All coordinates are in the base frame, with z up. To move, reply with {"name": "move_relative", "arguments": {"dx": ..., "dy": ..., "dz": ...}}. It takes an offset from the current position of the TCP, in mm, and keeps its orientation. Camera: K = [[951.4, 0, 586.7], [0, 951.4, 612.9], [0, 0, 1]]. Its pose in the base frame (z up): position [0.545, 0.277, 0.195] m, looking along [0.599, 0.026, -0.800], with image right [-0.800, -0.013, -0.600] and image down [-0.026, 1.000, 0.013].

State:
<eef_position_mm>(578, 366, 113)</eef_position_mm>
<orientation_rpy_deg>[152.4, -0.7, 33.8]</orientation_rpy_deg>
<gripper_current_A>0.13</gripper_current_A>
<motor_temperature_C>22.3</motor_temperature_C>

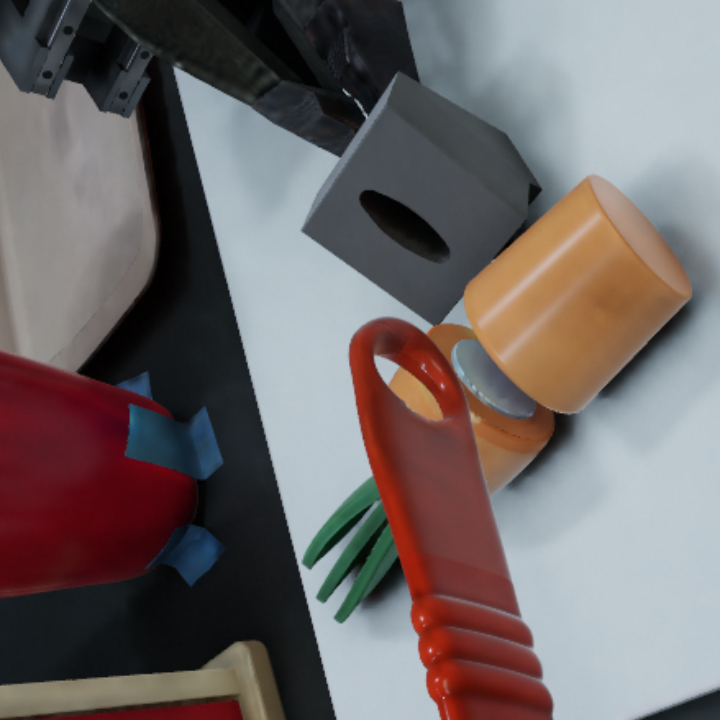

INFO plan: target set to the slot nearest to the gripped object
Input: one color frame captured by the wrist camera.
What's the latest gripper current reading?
0.13 A
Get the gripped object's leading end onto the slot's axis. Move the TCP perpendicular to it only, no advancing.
{"name": "move_relative", "arguments": {"dx": 10, "dy": 9, "dz": -2}}
